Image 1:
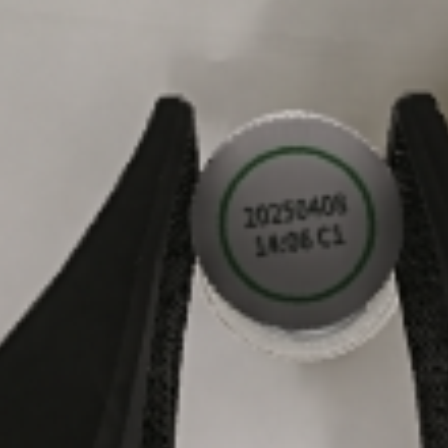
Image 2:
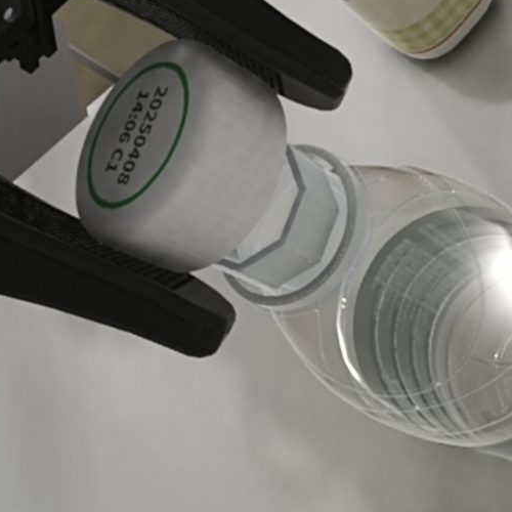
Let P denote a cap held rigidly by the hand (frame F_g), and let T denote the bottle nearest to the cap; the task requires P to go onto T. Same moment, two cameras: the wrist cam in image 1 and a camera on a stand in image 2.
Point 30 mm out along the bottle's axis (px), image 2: (119, 133)
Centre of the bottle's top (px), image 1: (302, 263)

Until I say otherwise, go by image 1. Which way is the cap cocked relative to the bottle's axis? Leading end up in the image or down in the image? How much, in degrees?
Up, 9°
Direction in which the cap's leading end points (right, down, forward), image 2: [0.72, 0.41, 0.55]
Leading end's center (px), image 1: (294, 208)
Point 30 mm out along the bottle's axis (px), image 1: (304, 280)

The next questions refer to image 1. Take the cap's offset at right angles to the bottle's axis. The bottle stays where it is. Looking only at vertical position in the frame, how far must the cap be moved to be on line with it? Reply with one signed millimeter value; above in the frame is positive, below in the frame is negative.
-10.1 mm

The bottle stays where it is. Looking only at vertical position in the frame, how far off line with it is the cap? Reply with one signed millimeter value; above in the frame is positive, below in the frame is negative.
+10.1 mm
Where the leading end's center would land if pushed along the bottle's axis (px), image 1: (294, 207)
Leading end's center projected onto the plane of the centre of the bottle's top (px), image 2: (284, 213)
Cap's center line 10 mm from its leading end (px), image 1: (295, 219)

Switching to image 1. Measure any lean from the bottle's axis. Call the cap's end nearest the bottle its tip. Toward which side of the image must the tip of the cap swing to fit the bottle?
Right

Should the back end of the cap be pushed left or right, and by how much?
Left, 2°
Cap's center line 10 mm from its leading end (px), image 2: (158, 145)
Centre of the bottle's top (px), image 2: (241, 199)
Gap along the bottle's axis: 19.4 mm
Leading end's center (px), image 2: (210, 171)
